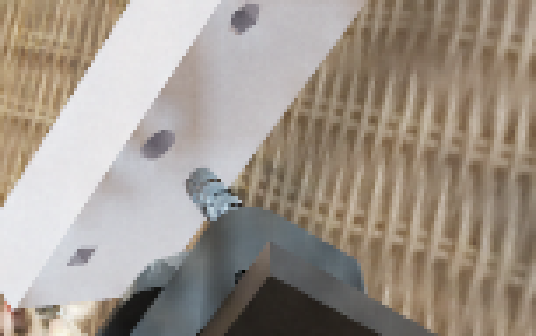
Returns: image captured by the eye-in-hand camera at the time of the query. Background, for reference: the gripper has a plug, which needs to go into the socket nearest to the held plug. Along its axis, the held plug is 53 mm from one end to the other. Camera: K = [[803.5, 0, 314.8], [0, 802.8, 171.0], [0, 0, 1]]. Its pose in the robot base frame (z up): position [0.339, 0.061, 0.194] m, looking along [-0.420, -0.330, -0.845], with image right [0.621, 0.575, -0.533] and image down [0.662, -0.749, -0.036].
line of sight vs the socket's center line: 56°
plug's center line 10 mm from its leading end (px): [217, 203]

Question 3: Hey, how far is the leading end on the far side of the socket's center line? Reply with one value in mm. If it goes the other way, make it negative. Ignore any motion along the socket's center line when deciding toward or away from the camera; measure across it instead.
0.5
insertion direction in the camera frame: [-0.62, -0.66, 0.42]

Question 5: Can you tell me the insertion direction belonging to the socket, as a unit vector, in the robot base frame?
[-1.00, 0.00, 0.00]
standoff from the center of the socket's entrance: 14.2 mm
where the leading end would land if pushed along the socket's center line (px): [165, 140]
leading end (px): [195, 177]

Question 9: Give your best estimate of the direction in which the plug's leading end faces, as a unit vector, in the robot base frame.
[-1.00, -0.02, -0.05]
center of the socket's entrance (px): [158, 144]

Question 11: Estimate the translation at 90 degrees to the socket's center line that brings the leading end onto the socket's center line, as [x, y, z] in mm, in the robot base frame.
[0.0, -1.5, 1.4]
